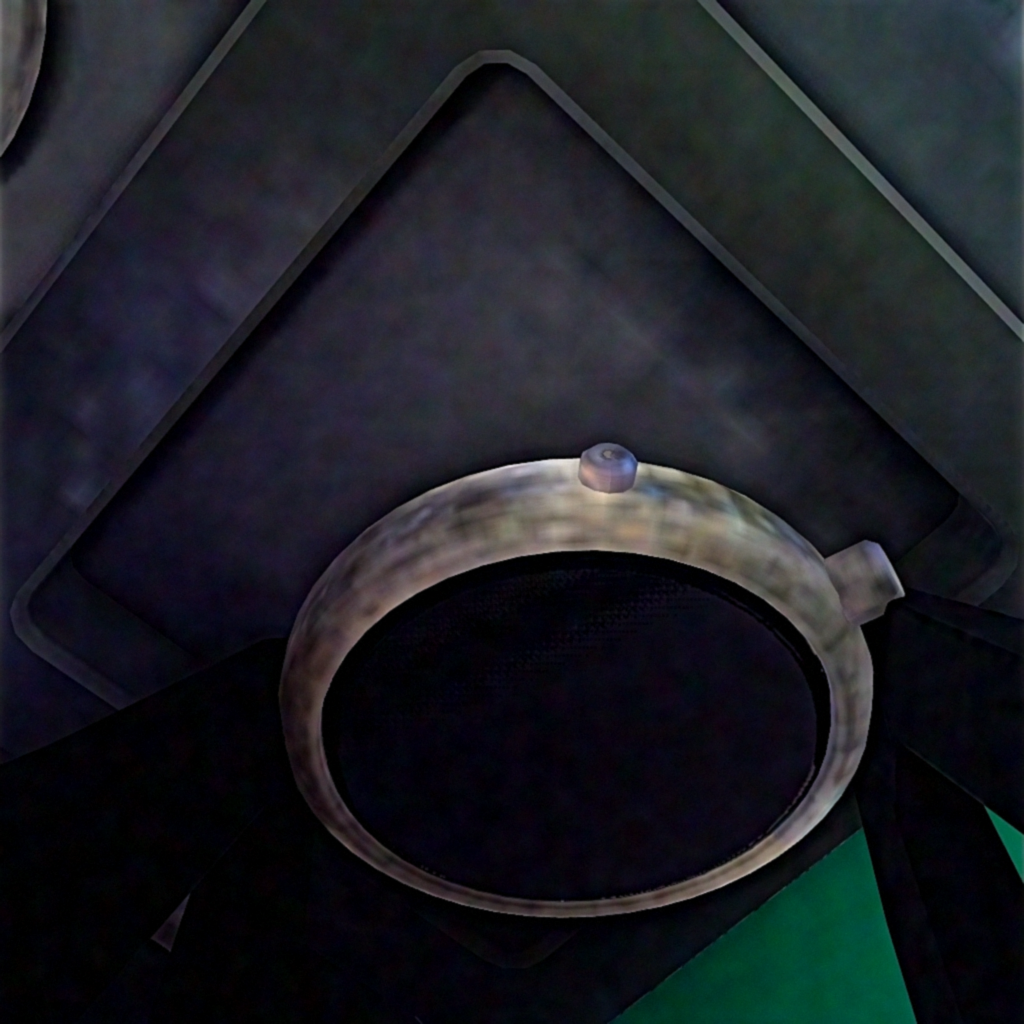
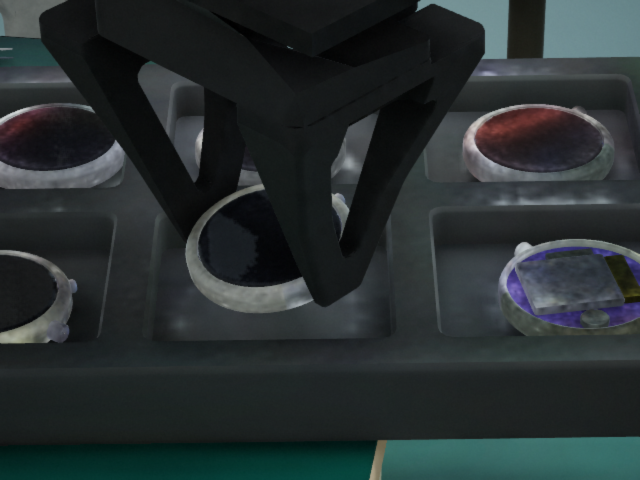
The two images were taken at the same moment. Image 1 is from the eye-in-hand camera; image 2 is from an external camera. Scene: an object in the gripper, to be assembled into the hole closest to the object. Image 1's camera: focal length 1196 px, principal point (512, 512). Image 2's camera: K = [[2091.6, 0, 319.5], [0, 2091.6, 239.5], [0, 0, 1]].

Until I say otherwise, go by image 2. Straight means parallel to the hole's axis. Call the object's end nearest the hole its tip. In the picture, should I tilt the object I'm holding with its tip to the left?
Yes
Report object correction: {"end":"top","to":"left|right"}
{"end":"top","to":"right"}
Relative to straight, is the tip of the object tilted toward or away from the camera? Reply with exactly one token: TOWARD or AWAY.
AWAY
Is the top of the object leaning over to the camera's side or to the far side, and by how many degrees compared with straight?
To the camera's side, 9 degrees.
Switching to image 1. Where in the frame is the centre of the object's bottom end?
(571, 675)
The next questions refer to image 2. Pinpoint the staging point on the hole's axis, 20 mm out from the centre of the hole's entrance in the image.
(268, 208)
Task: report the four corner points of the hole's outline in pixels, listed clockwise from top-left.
(157, 211), (388, 207), (395, 336), (142, 340)
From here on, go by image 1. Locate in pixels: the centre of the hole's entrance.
(506, 589)
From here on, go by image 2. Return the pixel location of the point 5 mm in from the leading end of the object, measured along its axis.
(270, 243)
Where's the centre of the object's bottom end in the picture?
(274, 257)
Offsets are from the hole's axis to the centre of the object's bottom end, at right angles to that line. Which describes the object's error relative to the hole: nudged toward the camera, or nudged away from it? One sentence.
It's nudged toward the camera.
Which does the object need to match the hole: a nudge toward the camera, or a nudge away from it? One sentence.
It needs a nudge away from the camera.
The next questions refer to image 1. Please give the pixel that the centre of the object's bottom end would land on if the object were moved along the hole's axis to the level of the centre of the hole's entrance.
(567, 622)
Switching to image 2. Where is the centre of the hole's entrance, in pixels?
(271, 271)
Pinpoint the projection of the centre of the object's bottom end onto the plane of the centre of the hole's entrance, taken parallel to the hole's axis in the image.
(275, 284)
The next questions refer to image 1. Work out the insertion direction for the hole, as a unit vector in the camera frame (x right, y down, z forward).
[0.01, -0.42, 0.91]
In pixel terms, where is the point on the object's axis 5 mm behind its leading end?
(574, 721)
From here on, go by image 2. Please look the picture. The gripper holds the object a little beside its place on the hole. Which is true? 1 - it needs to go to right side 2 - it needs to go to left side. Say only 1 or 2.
2
